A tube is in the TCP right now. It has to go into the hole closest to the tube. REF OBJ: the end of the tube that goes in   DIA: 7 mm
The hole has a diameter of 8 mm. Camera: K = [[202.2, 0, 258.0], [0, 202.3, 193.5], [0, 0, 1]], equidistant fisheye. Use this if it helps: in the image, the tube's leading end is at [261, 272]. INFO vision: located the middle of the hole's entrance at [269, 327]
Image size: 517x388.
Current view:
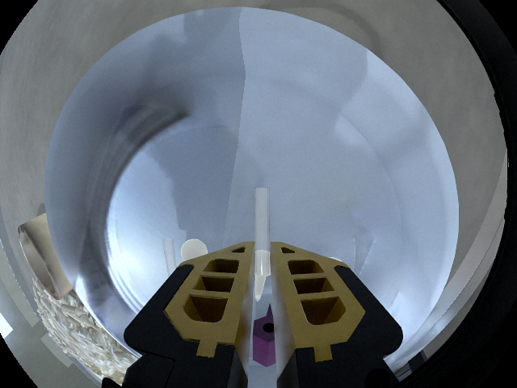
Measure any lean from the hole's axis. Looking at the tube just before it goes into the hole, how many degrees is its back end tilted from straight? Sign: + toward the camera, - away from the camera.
-12°

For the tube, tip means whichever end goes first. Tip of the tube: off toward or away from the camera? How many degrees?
Toward, 12°

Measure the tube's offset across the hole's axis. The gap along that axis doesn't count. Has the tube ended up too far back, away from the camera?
Yes

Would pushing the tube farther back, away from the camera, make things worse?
Yes

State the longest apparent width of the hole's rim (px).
13 px

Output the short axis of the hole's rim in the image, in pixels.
10 px

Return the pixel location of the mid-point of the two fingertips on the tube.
[261, 249]

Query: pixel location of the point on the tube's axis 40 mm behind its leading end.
[261, 190]

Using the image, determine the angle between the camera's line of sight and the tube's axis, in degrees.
63 degrees

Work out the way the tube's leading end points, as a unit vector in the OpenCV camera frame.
[0.00, 1.00, 0.08]

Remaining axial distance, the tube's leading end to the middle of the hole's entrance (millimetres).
43.8 mm

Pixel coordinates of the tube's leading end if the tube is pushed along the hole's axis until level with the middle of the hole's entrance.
[260, 325]

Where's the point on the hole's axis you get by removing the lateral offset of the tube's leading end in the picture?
[273, 274]
